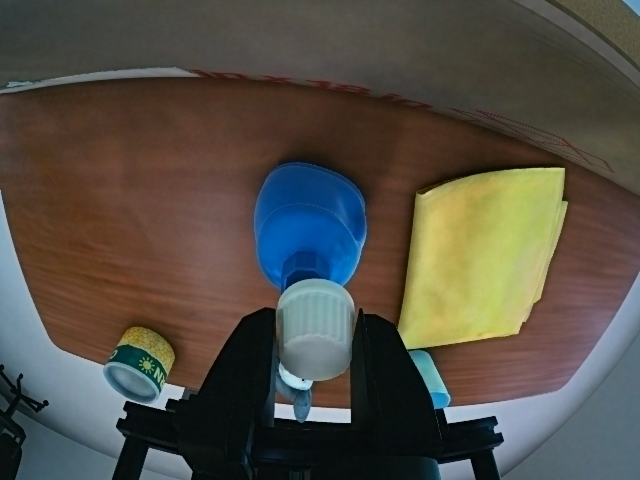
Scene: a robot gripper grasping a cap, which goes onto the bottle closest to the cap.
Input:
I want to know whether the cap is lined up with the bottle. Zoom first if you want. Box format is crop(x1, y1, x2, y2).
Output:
crop(210, 190, 420, 400)
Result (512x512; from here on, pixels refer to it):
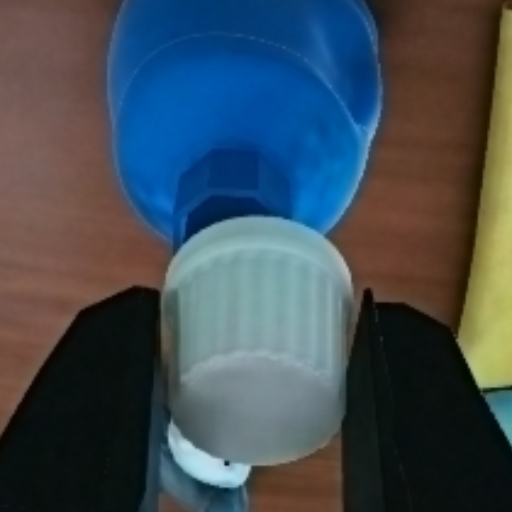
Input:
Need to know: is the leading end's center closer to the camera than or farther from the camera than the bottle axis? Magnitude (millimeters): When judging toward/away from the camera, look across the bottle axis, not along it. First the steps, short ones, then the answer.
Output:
Leading end at (258, 288), bottle at (231, 239)
Gap along the axis ≈ 18.3 mm
Pushed straight on, it lands at (259, 216)
Its miss has a component of 23.8 px closer to the camera
Scale that way ≈ 5.08 px/mm
Offset = 23.8 / 5.08 = 4.7 mm
So: Closer, 4.7 mm
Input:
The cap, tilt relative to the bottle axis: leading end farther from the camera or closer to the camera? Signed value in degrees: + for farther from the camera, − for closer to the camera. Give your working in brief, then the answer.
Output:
If it were straight, the cap would be seen about 39° from end-on
It's seen about 39° from end-on
Its tail end leans 39 - 39 = 0°
So: 0
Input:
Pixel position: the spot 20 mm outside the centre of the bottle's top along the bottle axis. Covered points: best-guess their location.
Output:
(226, 320)
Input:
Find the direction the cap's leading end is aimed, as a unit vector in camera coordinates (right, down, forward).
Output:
[0.00, -0.45, 0.89]
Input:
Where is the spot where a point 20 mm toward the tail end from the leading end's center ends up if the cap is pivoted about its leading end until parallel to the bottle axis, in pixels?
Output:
(257, 393)
